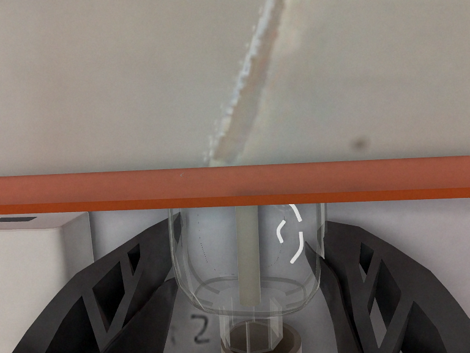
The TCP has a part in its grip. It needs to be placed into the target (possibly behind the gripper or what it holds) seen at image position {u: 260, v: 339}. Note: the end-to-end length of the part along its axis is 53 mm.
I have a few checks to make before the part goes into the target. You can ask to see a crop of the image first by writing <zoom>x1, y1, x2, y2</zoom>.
<zoom>140, 143, 350, 353</zoom>
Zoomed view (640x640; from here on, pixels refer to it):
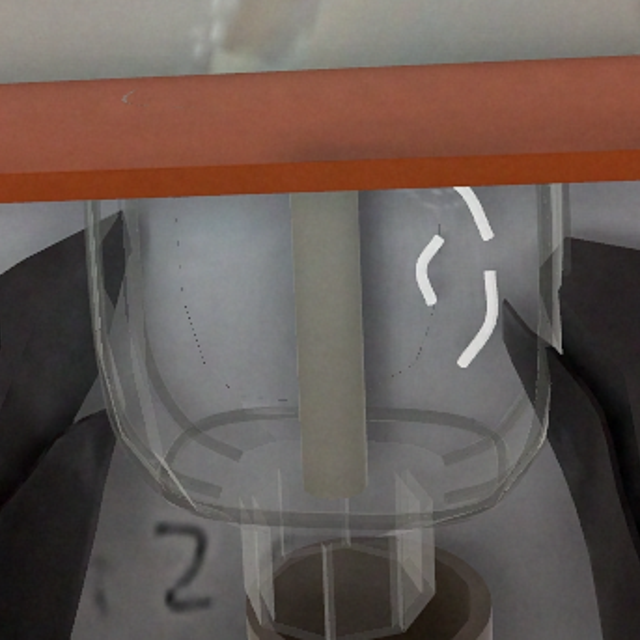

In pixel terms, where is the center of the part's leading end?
(338, 590)

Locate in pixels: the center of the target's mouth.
(367, 599)

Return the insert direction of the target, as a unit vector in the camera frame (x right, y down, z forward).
[0.05, 0.98, 0.17]

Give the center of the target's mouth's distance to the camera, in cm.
13.7 cm

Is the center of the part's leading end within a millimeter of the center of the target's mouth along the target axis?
yes

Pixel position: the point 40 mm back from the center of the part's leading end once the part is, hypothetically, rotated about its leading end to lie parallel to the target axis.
(322, 218)

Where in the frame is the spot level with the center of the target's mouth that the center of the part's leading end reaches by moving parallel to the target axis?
(338, 591)

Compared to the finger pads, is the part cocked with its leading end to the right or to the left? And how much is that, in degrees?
0°

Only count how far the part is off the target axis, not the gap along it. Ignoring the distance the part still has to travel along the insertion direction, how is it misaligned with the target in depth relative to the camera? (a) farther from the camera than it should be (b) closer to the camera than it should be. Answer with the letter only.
a

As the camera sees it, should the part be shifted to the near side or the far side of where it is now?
the near side

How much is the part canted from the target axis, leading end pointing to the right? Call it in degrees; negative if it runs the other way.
0
